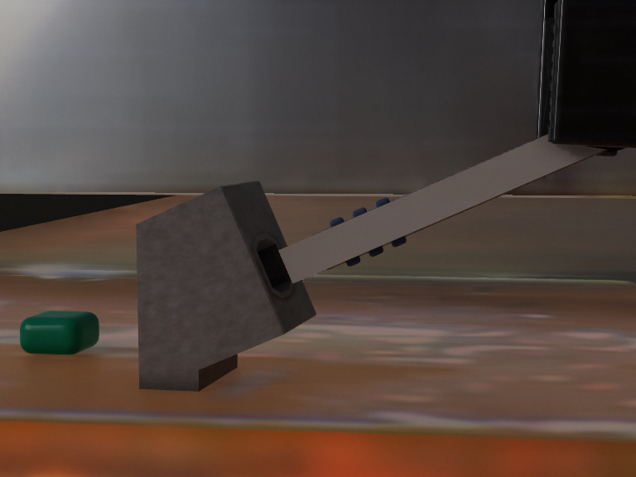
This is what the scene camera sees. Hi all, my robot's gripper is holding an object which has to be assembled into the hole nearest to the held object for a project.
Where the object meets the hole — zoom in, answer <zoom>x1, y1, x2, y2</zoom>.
<zoom>220, 120, 520, 420</zoom>
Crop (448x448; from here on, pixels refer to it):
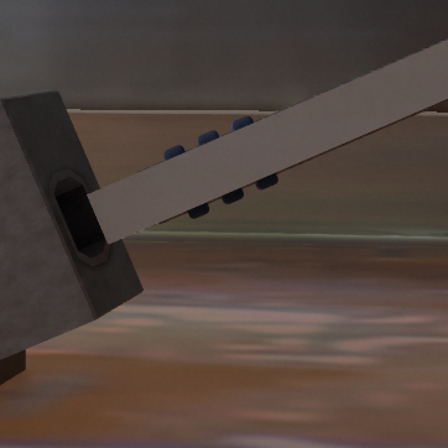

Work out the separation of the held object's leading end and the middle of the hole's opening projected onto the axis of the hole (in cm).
0.3 cm

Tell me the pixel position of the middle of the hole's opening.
[80, 217]

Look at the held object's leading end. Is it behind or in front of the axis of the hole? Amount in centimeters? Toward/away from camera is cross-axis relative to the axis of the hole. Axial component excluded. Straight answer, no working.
0.0 cm

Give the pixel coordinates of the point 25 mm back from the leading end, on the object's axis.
[220, 167]

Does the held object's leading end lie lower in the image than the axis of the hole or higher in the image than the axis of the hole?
Lower

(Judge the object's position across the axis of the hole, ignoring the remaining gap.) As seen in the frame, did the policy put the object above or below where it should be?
Below

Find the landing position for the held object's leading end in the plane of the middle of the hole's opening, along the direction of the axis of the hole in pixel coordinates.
[83, 226]

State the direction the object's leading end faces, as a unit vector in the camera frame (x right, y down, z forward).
[-0.92, 0.39, 0.00]

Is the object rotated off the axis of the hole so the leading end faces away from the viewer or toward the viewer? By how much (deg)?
Toward, 14°

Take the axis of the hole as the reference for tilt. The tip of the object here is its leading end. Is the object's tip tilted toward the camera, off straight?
Yes.

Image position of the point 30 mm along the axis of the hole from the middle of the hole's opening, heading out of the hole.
[222, 155]

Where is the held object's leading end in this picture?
[99, 219]
